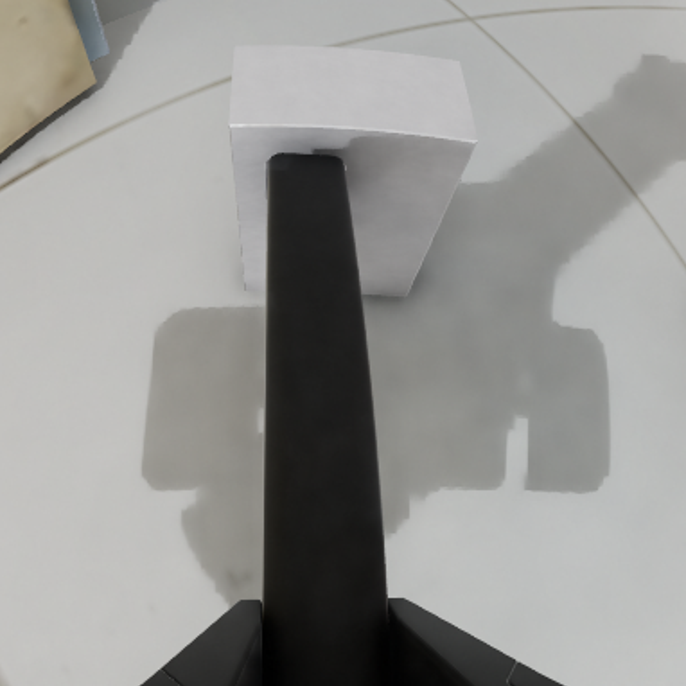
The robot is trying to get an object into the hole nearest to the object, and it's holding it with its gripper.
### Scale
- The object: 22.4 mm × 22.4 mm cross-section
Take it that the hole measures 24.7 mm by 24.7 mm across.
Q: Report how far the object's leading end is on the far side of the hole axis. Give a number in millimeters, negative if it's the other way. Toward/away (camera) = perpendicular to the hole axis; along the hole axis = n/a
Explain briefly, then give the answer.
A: Leading end at (304, 182), hole at (304, 182)
Gap along the axis ≈ 4.6 mm
Pushed straight in, it lands at (304, 171)
Its miss has a component of 10.7 px closer to the camera
Scale that way ≈ 1.9 px/mm
Offset = 10.7 / 1.9 = 5.6 mm
Answer: -5.6
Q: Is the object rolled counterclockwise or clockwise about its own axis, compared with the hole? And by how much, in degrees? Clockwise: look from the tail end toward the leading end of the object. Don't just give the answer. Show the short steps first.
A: Across its leading end, its midline runs from (267, 180) to (341, 184)
Matched to the hole, that would run from (267, 181) to (341, 183)
So it's rolled about 2° clockwise
Answer: Clockwise, 2 deg
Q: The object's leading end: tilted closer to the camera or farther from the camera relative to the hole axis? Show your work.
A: If it were straight, the object would be seen about 51° from end-on
It's seen about 34° from end-on
Its tail end leans 51 - 34 = 17° closer to the camera, so its leading end points farther from the camera
Answer: Farther
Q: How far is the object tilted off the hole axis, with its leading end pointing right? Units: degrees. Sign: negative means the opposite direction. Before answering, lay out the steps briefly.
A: Leading end at (304, 182)
50 mm back along its center line: (310, 291)
If it were straight, that would be at (306, 323)
The difference has a component of 4.3 px right
At about 3.84 px/mm, that's 4.3 / 3.84 = 1.1 mm
Its tail end leans asin(1.1 / 50) = 1° that way, so its leading end points left
Answer: -1
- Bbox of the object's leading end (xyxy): [266, 151, 345, 211]
